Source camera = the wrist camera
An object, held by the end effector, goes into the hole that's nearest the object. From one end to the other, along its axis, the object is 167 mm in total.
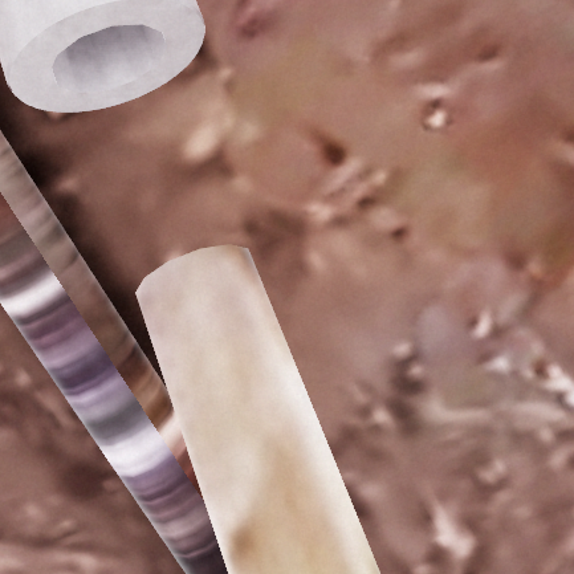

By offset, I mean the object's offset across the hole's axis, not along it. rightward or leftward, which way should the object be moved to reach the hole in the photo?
leftward
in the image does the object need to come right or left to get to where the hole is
left
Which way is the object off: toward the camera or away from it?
Away from the camera, 2 mm.
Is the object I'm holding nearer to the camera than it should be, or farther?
It's farther than it should be.
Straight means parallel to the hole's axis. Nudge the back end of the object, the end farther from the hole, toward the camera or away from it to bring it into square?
Away from it
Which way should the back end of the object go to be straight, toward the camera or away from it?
Away from the camera, by 8°.
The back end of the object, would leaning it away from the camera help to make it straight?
Yes
